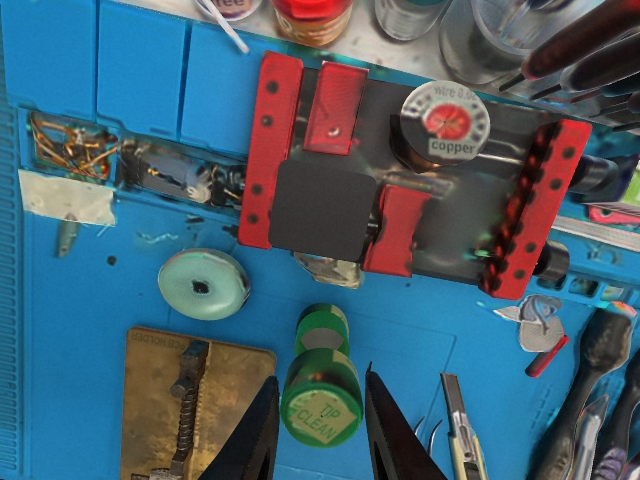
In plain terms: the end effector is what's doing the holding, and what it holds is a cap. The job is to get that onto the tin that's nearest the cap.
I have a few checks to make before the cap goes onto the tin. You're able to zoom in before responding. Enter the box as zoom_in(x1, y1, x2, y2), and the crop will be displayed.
zoom_in(250, 310, 410, 470)
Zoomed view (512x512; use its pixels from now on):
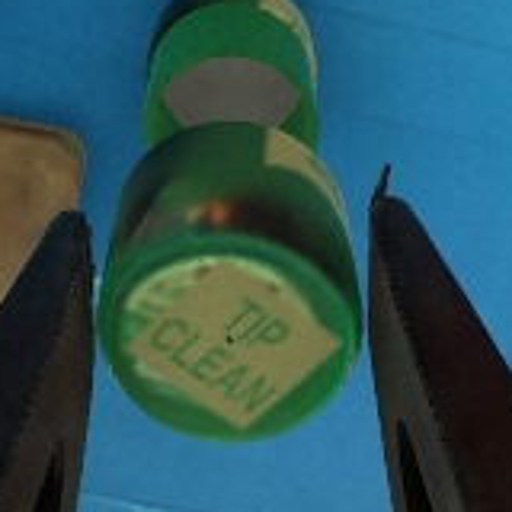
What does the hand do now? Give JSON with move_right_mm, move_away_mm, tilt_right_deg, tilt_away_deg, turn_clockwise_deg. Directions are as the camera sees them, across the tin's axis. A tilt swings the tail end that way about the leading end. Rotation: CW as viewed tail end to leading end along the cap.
{"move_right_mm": -0.2, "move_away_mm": -3.2, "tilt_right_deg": 0, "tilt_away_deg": 1, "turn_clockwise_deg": 0}
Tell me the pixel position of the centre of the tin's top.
(230, 129)
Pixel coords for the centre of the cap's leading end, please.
(231, 225)
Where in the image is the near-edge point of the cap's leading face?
(231, 120)
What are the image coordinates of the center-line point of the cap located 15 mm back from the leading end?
(229, 324)
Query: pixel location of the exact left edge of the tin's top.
(140, 127)
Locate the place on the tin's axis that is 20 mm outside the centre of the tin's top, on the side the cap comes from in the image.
(229, 231)
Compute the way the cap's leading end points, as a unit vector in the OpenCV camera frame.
[0.02, -0.17, 0.99]
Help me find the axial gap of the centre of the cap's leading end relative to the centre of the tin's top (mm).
15.3 mm
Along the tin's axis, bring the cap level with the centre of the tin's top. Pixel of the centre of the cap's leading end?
(231, 148)
